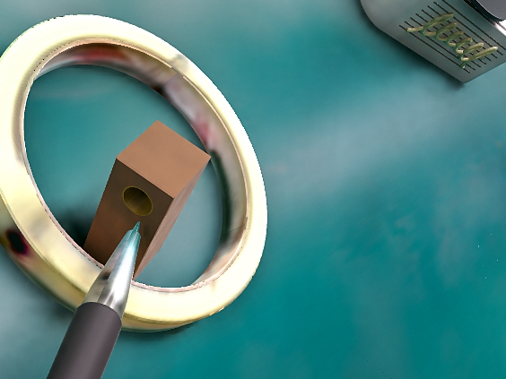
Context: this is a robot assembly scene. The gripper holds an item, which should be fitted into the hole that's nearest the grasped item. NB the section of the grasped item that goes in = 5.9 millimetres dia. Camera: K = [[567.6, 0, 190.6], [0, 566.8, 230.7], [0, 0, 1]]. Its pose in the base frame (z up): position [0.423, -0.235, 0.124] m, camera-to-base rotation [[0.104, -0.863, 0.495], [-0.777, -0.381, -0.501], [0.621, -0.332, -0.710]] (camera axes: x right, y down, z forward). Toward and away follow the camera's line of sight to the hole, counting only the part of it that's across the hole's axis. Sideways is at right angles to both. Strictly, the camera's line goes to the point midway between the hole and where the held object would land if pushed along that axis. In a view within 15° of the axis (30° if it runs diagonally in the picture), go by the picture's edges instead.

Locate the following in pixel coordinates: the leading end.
[138, 222]
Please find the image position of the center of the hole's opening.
[137, 201]
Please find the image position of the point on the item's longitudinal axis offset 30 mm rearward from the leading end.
[93, 332]
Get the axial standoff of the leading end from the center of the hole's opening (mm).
2.9 mm
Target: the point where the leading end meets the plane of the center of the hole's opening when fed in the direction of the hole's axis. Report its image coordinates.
[145, 215]
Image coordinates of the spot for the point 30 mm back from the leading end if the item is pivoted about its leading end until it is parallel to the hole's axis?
[57, 312]
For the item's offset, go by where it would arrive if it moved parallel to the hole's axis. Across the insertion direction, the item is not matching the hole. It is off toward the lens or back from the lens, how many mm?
Back from the lens, 1.7 mm.
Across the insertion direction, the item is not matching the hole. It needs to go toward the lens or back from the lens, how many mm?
Toward the lens, 1.7 mm.
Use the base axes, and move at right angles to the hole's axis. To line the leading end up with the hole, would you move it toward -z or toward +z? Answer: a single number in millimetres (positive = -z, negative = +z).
-1.1
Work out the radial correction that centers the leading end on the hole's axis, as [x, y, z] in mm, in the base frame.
[1.8, 3.3, 1.1]
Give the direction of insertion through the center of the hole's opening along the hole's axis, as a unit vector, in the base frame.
[0.88, -0.47, 0.00]
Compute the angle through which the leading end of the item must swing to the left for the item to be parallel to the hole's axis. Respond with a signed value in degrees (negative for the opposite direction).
-15
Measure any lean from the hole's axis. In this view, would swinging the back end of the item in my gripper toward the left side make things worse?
No
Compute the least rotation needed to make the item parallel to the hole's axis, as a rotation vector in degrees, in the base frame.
[-3, -5, -14]
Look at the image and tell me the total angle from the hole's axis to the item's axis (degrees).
15 degrees
